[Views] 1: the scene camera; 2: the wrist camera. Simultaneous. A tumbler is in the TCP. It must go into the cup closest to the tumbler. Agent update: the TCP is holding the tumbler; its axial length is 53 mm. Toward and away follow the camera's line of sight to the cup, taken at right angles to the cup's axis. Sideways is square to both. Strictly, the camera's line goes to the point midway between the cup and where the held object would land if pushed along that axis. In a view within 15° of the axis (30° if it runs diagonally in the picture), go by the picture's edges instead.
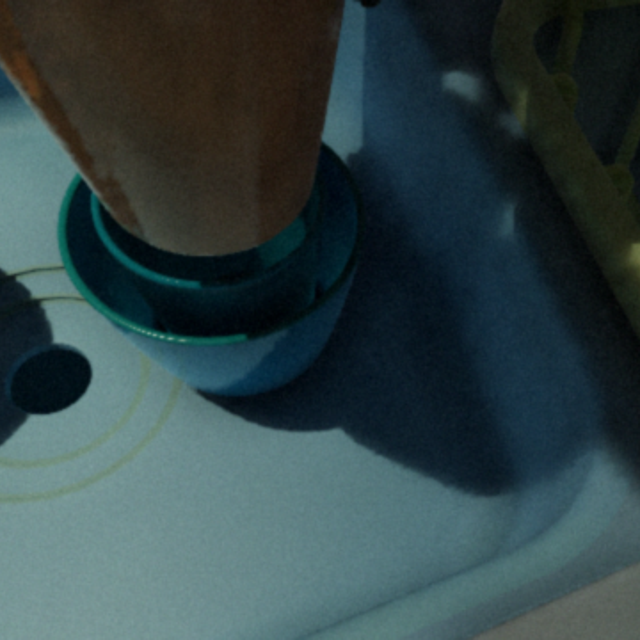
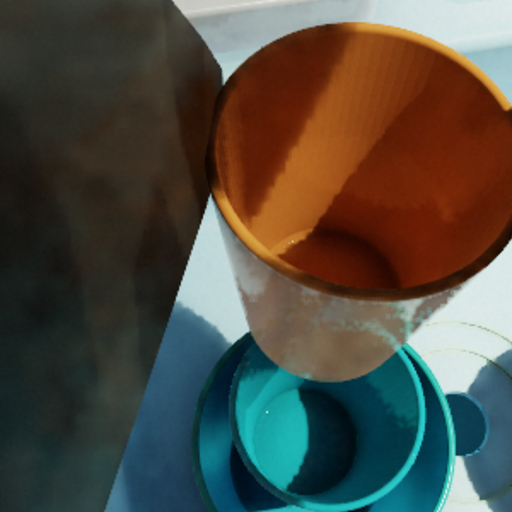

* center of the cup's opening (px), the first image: [212, 192]
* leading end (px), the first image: [210, 170]
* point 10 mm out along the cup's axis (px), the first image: [203, 156]
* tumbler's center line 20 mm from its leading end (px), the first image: [187, 73]
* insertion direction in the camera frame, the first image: [-0.18, 0.48, 0.86]
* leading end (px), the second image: [325, 303]
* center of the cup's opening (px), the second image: [328, 406]
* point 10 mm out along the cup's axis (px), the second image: [334, 396]
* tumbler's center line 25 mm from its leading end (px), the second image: [342, 244]
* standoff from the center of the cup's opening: 23.6 mm
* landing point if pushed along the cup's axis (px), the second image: [312, 337]
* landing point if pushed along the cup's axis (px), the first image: [231, 257]

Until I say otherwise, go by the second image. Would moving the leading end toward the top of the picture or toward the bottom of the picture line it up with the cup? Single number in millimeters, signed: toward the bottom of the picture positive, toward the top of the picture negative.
+14.4

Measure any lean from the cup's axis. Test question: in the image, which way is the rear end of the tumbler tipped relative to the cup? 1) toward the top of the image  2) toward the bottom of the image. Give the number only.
1

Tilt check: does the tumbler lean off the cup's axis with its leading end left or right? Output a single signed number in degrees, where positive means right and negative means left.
+1

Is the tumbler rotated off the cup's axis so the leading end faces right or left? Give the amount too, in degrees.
1° right

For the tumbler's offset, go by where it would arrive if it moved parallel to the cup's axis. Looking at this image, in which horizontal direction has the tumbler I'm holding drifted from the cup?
To the left.

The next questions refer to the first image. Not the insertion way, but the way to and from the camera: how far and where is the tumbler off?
14.8 mm too close to the camera
